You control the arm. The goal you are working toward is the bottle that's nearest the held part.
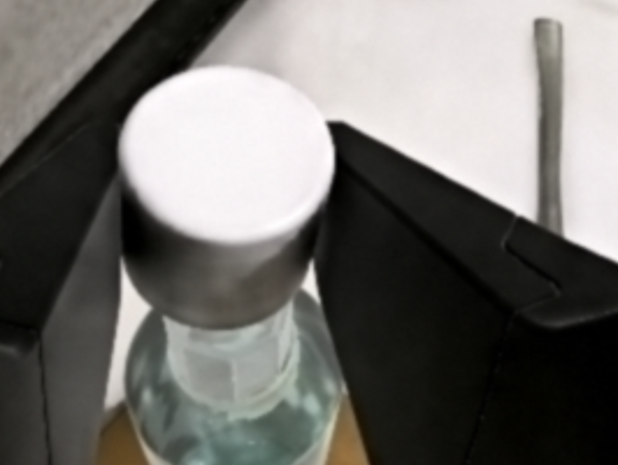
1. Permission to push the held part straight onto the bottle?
Not yet. Tilt the held part's tail end 6° left, pivoting on its bottom. Then guide it straight on.
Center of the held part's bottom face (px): (216, 245)
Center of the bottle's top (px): (227, 300)
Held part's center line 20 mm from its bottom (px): (226, 151)
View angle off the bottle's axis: 25°
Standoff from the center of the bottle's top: 16.1 mm
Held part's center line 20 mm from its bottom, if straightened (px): (207, 154)
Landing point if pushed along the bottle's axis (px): (221, 300)
